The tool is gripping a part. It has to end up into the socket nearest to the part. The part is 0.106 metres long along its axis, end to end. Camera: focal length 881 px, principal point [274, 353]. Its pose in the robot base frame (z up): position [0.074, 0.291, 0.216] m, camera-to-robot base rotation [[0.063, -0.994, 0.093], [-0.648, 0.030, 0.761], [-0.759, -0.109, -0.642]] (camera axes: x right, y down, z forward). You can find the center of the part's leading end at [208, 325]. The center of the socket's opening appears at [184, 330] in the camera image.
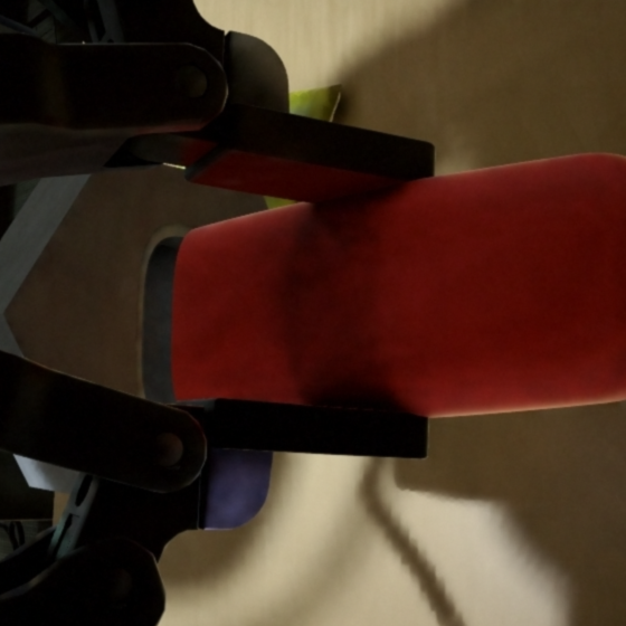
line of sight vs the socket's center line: 35°
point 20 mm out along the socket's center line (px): [232, 325]
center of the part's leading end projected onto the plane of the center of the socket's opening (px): [133, 332]
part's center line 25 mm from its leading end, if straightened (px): [284, 318]
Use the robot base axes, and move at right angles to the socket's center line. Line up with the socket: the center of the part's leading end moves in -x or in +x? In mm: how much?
2.4 mm +x
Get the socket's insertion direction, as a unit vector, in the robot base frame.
[0.00, 1.00, 0.00]
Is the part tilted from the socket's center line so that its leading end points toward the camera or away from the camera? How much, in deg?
1° away
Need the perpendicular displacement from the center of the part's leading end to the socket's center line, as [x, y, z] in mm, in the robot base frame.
[2.4, 0.0, -14.8]
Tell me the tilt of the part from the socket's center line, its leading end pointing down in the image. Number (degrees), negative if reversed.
1
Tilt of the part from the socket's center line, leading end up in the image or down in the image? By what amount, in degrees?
1° down
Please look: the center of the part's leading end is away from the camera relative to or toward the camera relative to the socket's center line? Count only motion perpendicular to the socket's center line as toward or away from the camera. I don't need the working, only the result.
toward
